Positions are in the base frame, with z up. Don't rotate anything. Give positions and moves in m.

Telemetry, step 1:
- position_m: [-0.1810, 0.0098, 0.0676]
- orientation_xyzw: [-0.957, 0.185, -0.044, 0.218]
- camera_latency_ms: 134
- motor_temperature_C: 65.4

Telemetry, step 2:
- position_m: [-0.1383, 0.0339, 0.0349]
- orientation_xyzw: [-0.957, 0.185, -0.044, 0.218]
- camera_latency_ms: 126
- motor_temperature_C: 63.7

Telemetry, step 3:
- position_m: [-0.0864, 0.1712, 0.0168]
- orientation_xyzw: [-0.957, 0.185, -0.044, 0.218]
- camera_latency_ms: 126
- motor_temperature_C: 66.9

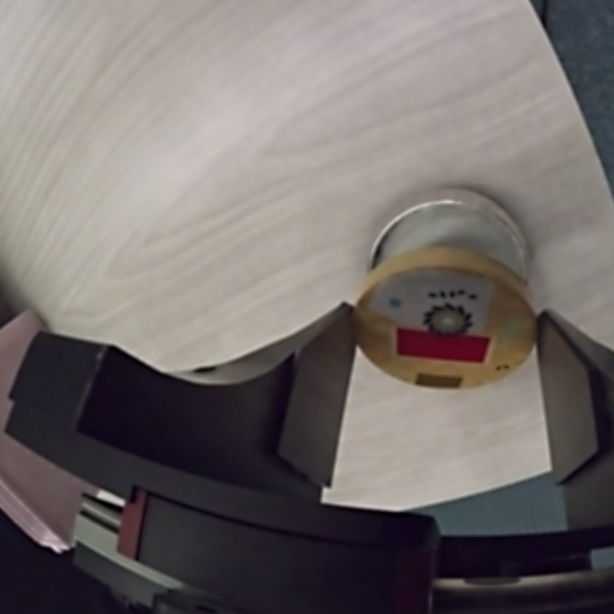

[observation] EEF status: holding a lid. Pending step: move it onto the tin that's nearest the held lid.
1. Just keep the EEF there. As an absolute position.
[-0.0864, 0.1712, 0.0168]
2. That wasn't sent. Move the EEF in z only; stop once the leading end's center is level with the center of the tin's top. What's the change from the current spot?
[0.0000, 0.0000, -0.0162]
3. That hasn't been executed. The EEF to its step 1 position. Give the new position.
[-0.1810, 0.0098, 0.0676]
